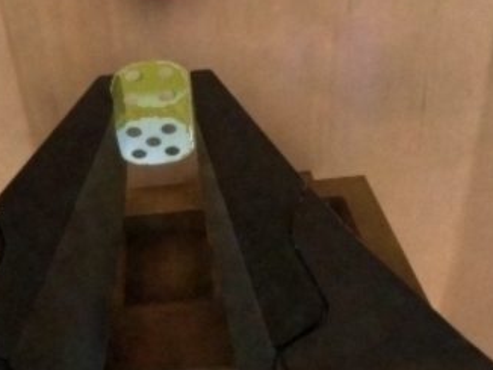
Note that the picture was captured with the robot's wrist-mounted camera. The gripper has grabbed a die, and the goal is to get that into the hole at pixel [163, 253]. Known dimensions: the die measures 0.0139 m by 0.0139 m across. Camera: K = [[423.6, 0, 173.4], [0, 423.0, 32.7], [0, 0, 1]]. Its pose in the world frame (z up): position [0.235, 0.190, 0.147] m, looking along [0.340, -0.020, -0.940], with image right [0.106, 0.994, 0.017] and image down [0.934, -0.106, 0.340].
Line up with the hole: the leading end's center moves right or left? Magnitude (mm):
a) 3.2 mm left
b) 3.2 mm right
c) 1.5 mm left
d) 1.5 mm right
a
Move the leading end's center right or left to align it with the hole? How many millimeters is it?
3.2 mm left
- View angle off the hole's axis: 30°
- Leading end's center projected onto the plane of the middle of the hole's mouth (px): (168, 197)
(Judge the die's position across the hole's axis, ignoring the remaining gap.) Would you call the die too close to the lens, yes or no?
No
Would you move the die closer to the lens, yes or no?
Yes
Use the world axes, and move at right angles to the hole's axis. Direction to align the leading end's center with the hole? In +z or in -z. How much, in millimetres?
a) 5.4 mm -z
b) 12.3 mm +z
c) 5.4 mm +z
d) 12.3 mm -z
b
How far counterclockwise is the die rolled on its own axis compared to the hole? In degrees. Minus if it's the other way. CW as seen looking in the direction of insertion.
-1
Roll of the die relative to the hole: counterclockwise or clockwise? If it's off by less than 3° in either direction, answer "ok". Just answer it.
ok
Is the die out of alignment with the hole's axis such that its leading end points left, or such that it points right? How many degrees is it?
1° right
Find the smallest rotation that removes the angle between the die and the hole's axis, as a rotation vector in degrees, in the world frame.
[0, -5, 0]
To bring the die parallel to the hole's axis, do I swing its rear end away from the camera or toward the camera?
Away
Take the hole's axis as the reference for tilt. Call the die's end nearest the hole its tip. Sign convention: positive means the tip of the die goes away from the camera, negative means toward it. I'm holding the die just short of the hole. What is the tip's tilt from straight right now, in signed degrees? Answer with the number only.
4
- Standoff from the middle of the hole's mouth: 19.3 mm
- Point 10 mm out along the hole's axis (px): (157, 223)
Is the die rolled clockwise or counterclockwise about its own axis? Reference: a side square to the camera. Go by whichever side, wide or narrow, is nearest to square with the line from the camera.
Clockwise
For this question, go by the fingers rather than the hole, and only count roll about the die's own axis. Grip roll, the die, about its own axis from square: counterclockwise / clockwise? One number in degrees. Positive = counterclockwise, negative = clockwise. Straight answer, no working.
0
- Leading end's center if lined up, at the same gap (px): (150, 191)
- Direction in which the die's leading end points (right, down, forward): [0.10, 0.79, 0.60]
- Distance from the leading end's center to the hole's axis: 12.7 mm
